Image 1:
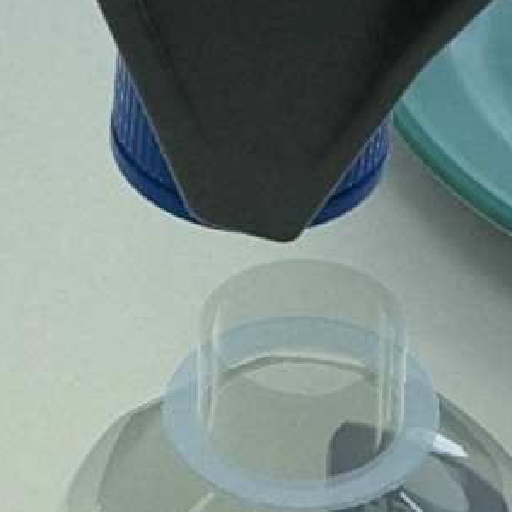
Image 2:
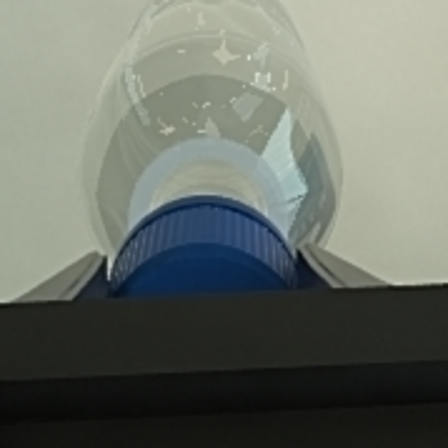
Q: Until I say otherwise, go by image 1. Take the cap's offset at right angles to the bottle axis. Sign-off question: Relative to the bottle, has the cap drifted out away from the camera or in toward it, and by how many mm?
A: In toward the camera, 1 mm

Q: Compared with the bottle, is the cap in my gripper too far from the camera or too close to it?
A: It's too close to the camera.

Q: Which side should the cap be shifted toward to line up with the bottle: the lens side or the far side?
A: the far side

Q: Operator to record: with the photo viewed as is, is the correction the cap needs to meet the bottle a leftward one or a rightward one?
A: Rightward

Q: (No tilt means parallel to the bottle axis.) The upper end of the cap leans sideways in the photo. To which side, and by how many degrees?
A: Right, 3.9°

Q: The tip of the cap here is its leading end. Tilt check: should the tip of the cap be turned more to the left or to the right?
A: right

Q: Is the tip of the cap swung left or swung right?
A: It's swung left.
